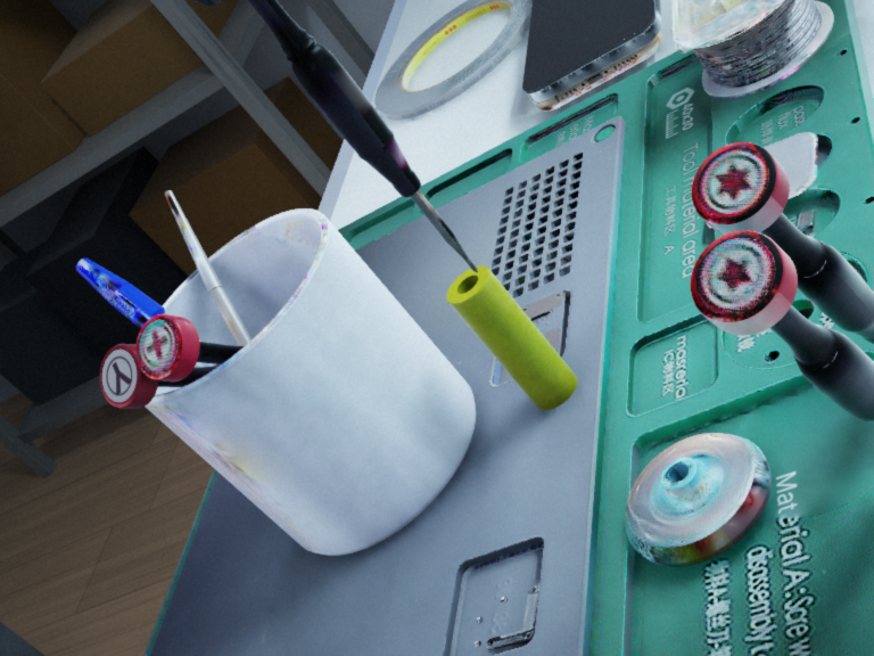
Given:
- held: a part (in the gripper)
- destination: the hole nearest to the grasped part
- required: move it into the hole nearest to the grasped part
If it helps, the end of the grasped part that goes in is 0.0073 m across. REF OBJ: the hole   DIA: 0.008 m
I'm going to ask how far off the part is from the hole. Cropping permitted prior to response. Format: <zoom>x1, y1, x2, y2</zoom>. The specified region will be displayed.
<zoom>410, 200, 530, 320</zoom>
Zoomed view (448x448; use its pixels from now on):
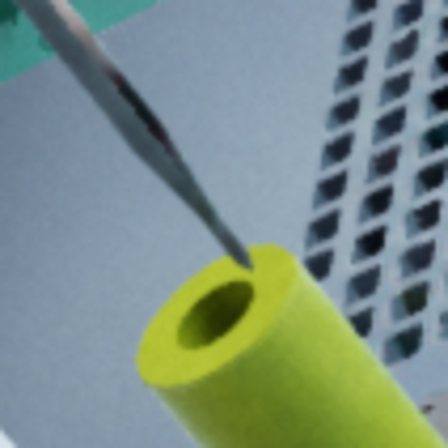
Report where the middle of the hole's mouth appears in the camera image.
[215, 314]
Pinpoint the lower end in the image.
[251, 269]
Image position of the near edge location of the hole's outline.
[229, 332]
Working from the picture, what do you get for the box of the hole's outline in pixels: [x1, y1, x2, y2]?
[176, 279, 254, 349]
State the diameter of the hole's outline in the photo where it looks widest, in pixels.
96
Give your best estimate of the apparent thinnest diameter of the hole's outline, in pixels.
44
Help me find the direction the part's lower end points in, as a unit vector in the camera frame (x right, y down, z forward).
[0.57, 0.69, 0.44]
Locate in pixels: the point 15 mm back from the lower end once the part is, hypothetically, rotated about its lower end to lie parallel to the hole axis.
[147, 142]
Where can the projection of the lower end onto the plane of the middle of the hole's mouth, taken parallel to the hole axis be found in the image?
[261, 282]
